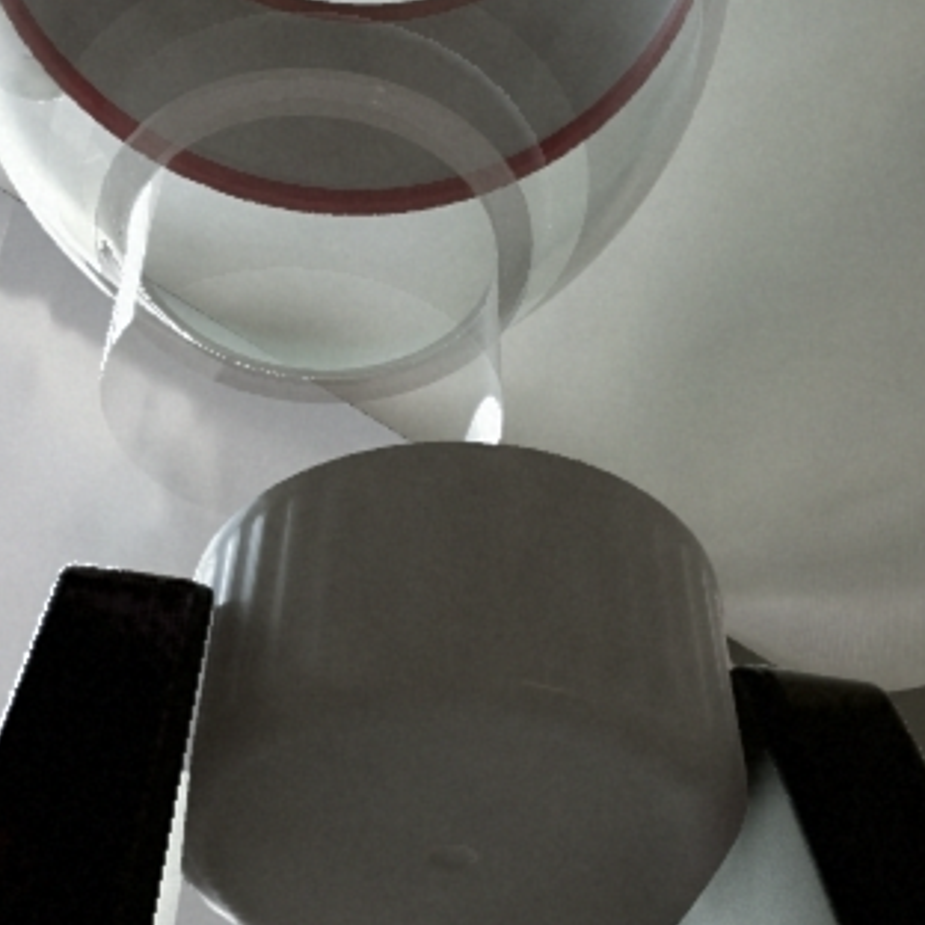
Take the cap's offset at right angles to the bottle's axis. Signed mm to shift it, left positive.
9 mm

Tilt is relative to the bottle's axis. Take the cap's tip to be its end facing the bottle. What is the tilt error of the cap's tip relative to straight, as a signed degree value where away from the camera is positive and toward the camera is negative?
+7°
